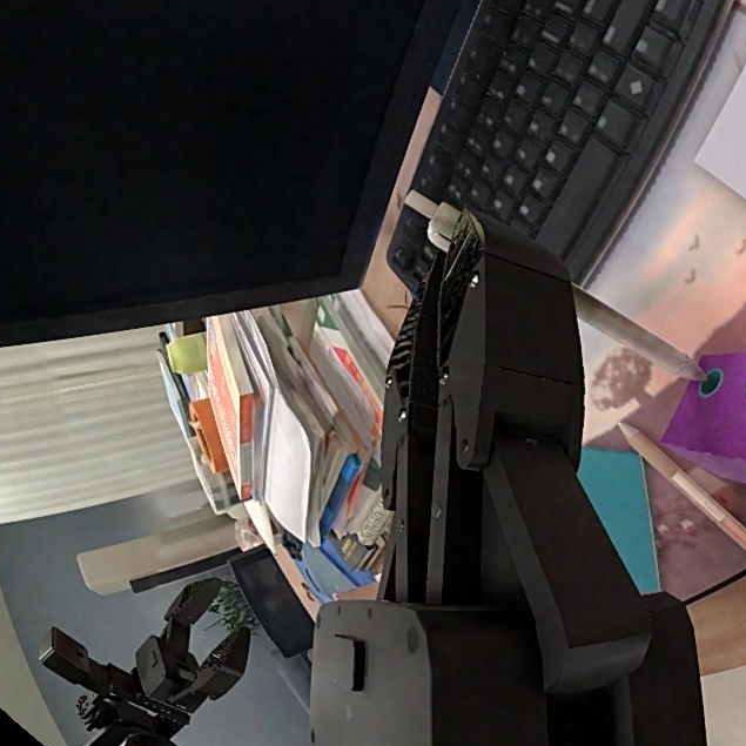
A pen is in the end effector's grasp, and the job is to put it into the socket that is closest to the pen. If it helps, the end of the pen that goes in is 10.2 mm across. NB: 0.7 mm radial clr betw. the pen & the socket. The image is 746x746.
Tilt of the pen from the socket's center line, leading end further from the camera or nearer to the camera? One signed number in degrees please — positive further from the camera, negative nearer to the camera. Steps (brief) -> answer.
Leading end at x=706, y=379
50 mm back along its center line: x=619, y=328
If it were straight, that would be at x=621, y=321
The difference has a component of 2.4 px nearer to the camera
At about 0.95 px/mm, that's 2.4 / 0.95 = 2.5 mm
Its tail end leans asin(2.5 / 50) = 3° that way, so its leading end points further from the camera
So: +3

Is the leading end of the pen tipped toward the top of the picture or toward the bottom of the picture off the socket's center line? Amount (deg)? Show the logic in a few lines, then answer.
Leading end at x=706, y=379
50 mm back along its center line: x=619, y=328
If it were straight, that would be at x=621, y=321
The difference has a component of 7.1 px toward the bottom of the picture
At about 2.57 px/mm, that's 7.1 / 2.57 = 2.8 mm
Its tail end leans asin(2.8 / 50) = 3° that way, so its leading end points toward the top of the picture
So: Up, 3°
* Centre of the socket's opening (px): x=710, y=382
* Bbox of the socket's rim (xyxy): [701, 370, 720, 394]
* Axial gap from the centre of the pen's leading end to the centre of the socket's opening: 2.6 mm
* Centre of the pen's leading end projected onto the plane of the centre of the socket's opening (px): x=710, y=382
